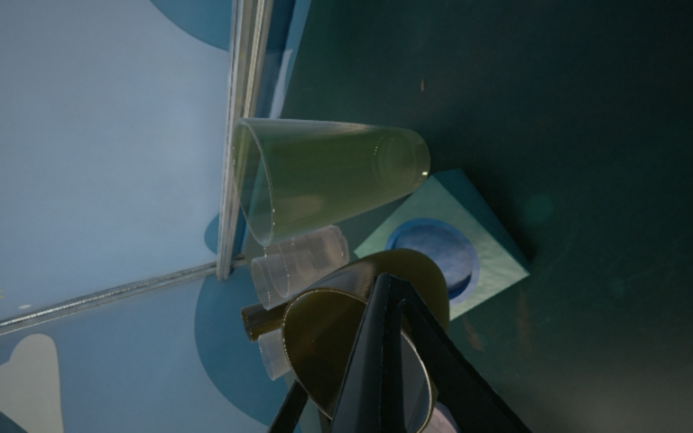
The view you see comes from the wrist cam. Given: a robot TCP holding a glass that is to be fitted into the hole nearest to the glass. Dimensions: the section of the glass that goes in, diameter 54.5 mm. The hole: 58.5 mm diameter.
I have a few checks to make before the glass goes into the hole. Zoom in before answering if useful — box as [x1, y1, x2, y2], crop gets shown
[350, 160, 550, 360]
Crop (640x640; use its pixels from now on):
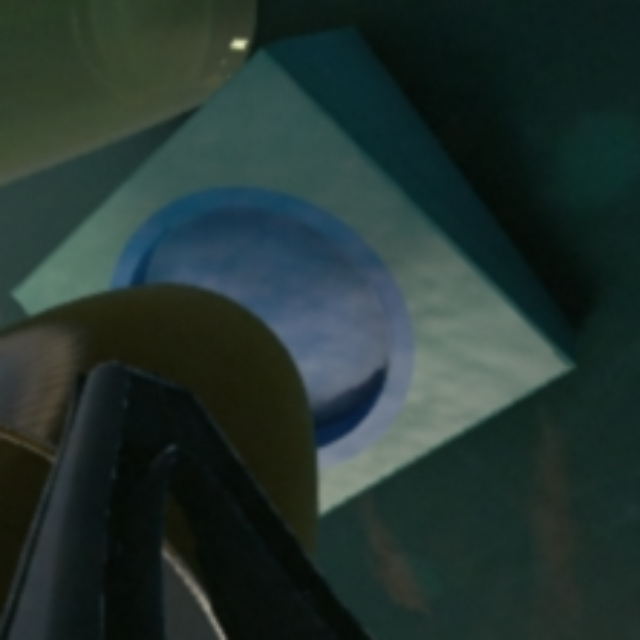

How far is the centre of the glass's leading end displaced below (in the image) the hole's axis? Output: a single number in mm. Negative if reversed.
3

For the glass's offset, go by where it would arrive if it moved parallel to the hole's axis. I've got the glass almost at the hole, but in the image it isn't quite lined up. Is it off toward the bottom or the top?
bottom
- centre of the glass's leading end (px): (188, 392)
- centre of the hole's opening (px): (248, 333)
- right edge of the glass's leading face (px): (310, 423)
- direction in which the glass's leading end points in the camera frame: [0.51, -0.26, 0.82]
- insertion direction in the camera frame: [0.51, -0.23, 0.83]
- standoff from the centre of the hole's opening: 27 mm
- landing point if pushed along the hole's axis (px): (227, 342)
